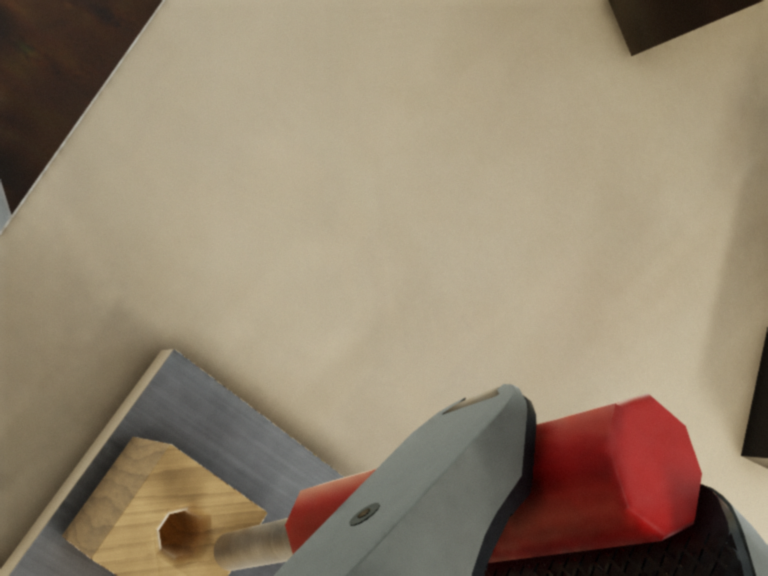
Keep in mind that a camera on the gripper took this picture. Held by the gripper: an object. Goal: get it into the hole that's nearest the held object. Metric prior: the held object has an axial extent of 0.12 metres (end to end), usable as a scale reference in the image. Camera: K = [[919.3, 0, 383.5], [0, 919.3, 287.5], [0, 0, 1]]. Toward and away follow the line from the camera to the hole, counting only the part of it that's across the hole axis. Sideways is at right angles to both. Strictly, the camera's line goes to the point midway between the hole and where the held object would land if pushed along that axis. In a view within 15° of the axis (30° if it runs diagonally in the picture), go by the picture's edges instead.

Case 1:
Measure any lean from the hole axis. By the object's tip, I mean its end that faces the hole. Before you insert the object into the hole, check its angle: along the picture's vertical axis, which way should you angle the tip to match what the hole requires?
Up
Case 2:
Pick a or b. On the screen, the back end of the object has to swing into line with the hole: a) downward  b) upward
a
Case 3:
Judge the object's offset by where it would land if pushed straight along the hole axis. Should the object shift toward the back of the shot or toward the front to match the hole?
Toward the front
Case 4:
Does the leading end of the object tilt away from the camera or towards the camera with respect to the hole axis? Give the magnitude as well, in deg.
Towards, 1 deg
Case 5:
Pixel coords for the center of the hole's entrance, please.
x=183, y=534
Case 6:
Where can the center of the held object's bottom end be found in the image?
x=229, y=551
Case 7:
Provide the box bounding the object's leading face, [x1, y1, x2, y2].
[212, 532, 246, 571]
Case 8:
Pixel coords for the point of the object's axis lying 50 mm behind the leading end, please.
x=354, y=525
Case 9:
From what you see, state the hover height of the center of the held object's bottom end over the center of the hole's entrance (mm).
8 mm
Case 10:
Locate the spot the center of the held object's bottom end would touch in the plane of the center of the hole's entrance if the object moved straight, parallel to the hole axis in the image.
x=217, y=545
